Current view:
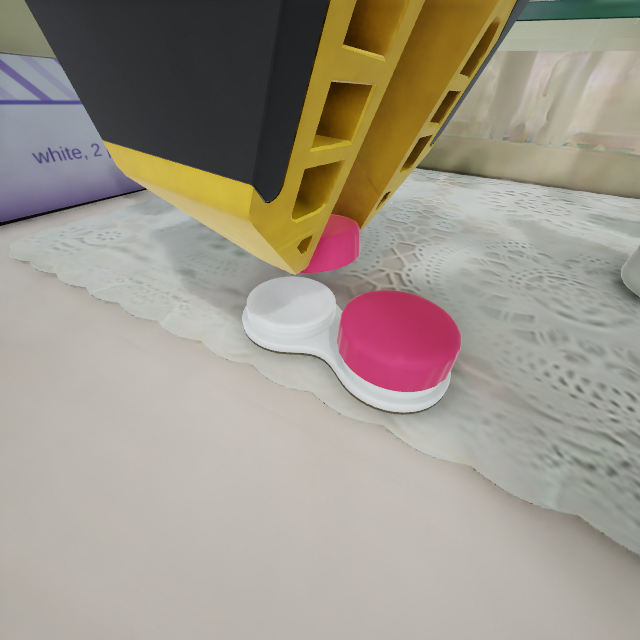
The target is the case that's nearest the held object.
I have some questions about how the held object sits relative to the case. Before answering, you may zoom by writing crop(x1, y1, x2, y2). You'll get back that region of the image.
crop(200, 160, 410, 370)
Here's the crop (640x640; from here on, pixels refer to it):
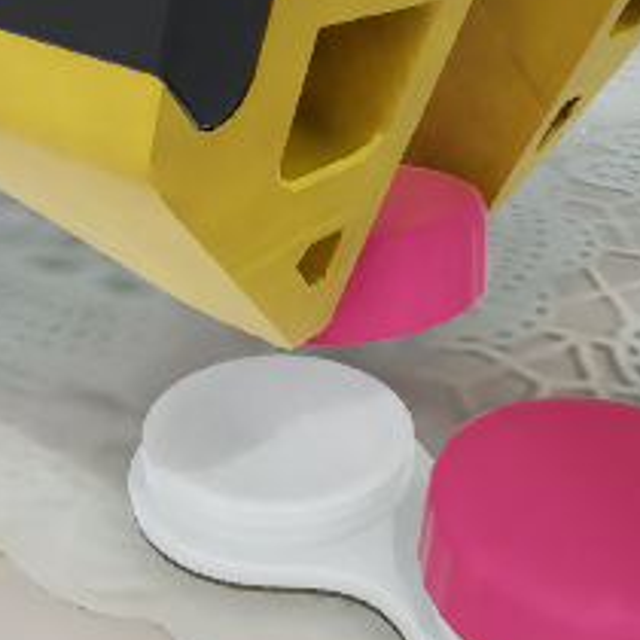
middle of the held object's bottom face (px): (348, 283)
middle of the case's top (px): (279, 421)
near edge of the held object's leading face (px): (351, 344)
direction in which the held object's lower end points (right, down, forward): [0.07, 0.81, 0.58]
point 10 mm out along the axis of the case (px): (277, 330)
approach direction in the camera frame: [-0.04, 0.77, 0.63]
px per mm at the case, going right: 10.3
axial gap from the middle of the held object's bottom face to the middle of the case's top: 8.6 mm
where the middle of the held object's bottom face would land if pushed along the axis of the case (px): (345, 357)
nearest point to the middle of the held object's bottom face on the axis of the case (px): (277, 343)
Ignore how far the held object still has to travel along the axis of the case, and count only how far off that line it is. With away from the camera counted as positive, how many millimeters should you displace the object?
-12.4 mm
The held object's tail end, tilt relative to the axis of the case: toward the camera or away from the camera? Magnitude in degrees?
away, 4°
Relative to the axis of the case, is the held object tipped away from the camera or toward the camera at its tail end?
away
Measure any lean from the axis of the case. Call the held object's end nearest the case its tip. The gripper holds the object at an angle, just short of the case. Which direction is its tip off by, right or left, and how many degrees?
Right, 6 degrees
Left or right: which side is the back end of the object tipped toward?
Left
